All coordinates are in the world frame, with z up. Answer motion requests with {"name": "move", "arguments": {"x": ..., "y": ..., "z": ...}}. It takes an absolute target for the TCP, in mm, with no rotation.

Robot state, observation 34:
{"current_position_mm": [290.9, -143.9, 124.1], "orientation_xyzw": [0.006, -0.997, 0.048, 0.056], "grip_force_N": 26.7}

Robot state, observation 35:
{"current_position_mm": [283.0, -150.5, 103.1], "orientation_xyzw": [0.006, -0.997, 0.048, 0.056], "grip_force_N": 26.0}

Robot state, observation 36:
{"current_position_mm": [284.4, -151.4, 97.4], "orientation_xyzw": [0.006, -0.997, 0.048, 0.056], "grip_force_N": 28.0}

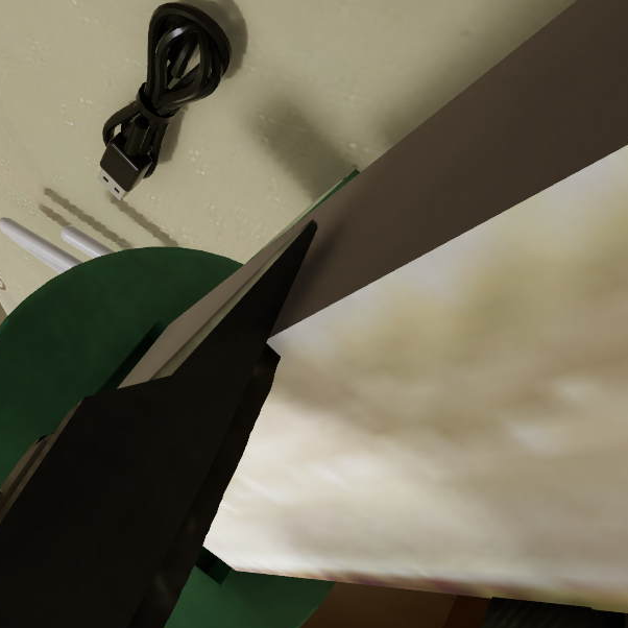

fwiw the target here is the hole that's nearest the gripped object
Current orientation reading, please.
[0.006, -0.997, 0.048, 0.056]

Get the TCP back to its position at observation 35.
{"name": "move", "arguments": {"x": 283.0, "y": -150.5, "z": 103.1}}

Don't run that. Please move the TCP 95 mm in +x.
{"name": "move", "arguments": {"x": 379.4, "y": -151.4, "z": 97.4}}
